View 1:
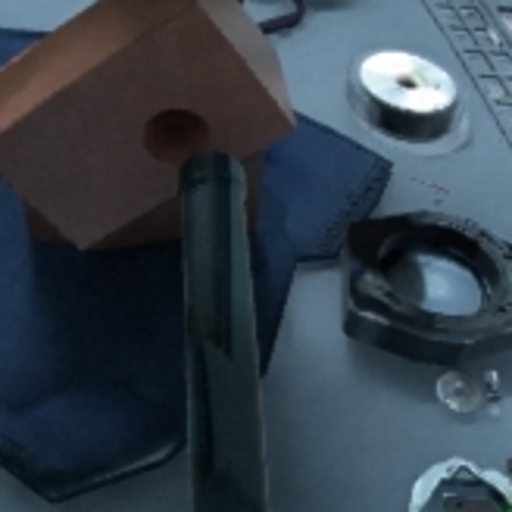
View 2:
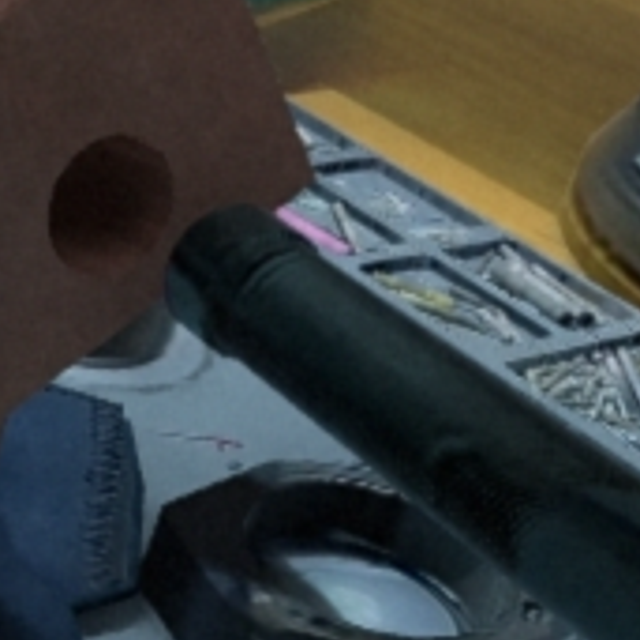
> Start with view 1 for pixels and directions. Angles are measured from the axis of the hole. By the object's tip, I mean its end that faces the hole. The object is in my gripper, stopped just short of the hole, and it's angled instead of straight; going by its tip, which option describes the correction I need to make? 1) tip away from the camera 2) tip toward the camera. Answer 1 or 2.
1

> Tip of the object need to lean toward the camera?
No

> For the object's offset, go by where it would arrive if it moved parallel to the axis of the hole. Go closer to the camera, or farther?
Closer.

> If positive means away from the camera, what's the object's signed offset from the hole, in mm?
+3.0 mm

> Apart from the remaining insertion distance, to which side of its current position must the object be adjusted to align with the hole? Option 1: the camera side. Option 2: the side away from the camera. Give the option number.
1

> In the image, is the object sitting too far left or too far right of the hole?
Right

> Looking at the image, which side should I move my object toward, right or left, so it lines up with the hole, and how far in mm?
Left, 5.2 mm
